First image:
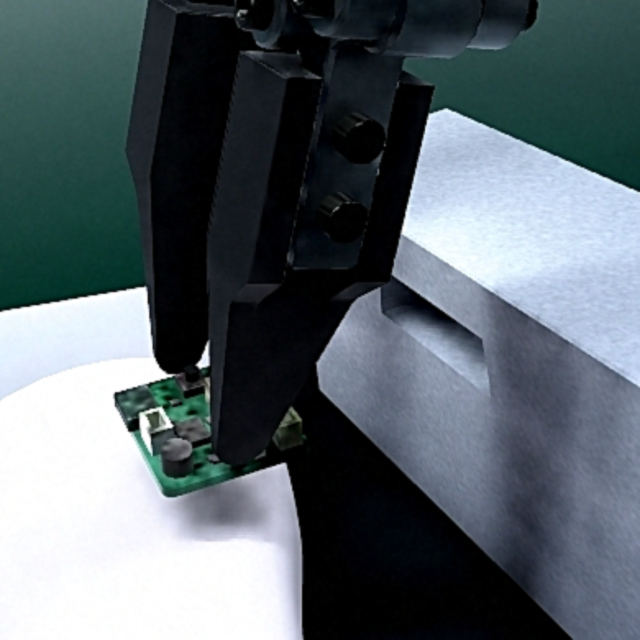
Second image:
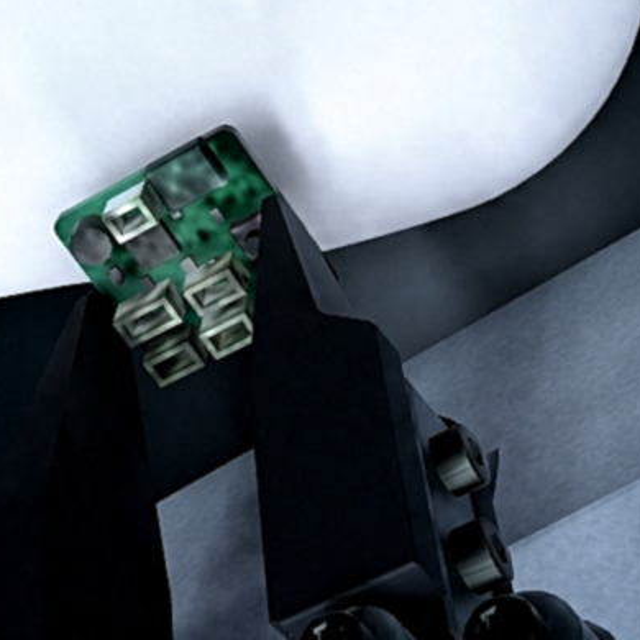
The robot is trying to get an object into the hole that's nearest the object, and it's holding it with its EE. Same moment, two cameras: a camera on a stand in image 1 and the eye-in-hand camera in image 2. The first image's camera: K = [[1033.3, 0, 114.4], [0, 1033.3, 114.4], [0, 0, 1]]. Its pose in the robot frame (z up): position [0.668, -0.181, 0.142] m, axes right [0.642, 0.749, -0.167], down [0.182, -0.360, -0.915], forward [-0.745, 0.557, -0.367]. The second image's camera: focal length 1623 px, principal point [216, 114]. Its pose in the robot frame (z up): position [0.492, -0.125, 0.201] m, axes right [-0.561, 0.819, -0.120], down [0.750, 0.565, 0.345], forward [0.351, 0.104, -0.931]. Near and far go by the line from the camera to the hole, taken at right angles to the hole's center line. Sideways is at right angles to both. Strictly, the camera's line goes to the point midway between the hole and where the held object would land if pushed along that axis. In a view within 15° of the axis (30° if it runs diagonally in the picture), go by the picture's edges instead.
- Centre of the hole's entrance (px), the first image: [430, 326]
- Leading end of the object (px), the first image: [275, 390]
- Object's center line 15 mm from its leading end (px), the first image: [185, 417]
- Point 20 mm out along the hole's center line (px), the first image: [323, 369]
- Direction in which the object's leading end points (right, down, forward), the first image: [0.95, -0.20, 0.25]
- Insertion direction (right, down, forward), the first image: [0.92, -0.28, 0.27]
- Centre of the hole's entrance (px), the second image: [395, 527]
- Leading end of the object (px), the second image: [249, 339]
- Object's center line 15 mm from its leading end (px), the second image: [176, 237]
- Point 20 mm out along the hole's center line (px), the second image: [296, 398]
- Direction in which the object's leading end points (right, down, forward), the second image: [0.55, 0.79, 0.29]
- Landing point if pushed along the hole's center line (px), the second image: [393, 527]
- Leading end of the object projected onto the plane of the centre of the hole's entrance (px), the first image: [431, 328]
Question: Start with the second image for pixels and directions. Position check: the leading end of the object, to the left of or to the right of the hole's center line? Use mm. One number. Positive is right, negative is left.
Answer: -0.1
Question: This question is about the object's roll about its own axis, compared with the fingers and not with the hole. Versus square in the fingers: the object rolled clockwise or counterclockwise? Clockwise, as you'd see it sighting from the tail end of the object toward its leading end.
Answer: Clockwise
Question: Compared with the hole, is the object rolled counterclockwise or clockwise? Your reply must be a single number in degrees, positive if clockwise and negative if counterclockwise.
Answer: 2
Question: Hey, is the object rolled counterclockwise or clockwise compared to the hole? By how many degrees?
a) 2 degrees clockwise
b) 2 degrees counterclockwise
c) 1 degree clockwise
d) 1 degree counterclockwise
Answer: a
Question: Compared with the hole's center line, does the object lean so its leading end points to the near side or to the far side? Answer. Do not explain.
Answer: Far side
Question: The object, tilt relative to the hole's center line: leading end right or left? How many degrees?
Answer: 1 degree left
